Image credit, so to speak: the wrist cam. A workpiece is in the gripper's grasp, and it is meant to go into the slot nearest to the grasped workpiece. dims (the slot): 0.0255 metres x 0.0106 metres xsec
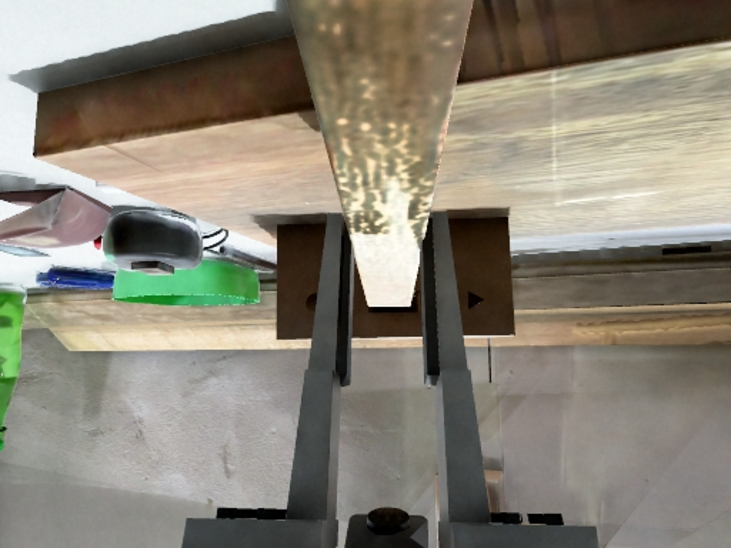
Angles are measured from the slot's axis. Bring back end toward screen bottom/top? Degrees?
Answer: Toward screen bottom, 6°

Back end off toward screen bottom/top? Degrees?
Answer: Toward screen top, 6°

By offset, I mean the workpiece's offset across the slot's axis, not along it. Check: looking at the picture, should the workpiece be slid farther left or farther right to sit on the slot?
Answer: Farther right
